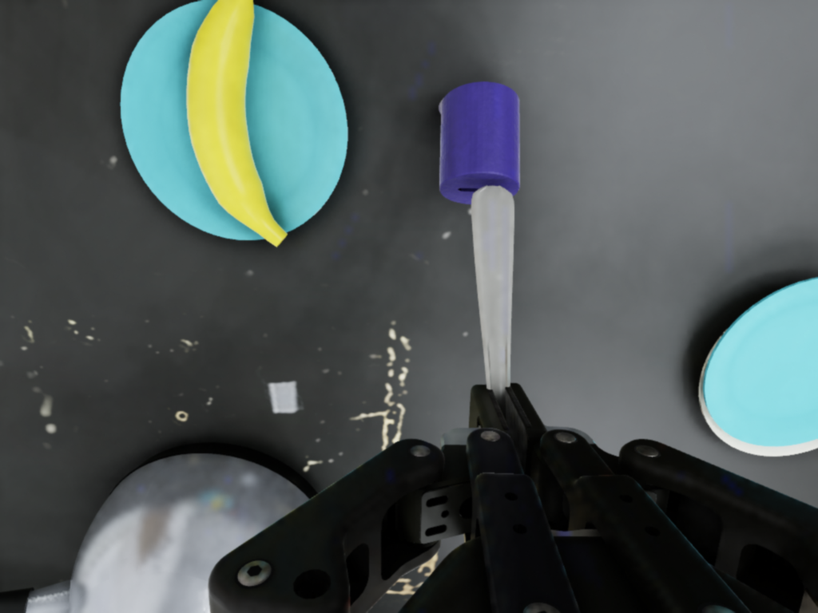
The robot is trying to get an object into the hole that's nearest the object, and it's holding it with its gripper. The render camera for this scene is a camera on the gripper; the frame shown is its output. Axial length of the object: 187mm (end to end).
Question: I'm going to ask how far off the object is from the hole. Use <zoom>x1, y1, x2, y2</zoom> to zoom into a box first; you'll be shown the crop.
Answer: <zoom>370, 110, 590, 330</zoom>
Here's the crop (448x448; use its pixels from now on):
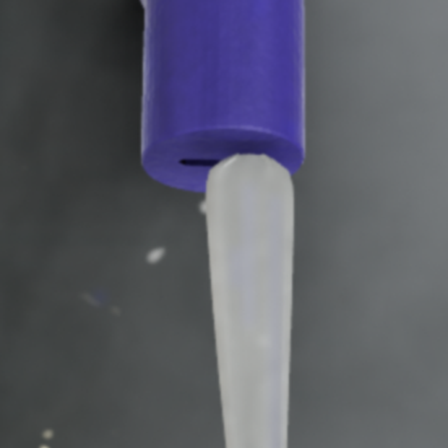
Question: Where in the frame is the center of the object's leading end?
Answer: [248, 155]
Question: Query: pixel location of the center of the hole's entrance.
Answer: [221, 163]
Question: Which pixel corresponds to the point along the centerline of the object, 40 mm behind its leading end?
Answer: [253, 370]
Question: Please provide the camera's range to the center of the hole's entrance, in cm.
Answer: 19.5 cm
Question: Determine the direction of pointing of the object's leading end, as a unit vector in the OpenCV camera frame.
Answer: [0.01, -0.98, 0.19]
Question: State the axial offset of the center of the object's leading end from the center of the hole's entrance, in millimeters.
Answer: 2.9 mm
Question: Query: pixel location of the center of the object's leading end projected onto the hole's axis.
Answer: [221, 177]
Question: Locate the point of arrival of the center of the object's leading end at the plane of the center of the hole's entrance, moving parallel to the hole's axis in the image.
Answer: [248, 140]
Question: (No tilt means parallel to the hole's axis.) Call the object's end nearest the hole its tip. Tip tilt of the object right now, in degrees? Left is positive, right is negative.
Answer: +2°
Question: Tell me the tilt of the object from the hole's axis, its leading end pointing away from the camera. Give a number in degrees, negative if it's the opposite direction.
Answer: 1
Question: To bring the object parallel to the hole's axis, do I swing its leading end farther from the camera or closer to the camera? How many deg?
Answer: closer, 1°
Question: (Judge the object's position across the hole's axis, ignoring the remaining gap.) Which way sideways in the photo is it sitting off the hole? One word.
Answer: right
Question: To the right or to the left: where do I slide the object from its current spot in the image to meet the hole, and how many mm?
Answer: To the left, 5.0 mm
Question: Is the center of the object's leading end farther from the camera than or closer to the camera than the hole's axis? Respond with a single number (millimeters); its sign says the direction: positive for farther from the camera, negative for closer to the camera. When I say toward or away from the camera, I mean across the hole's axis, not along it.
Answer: -10.0
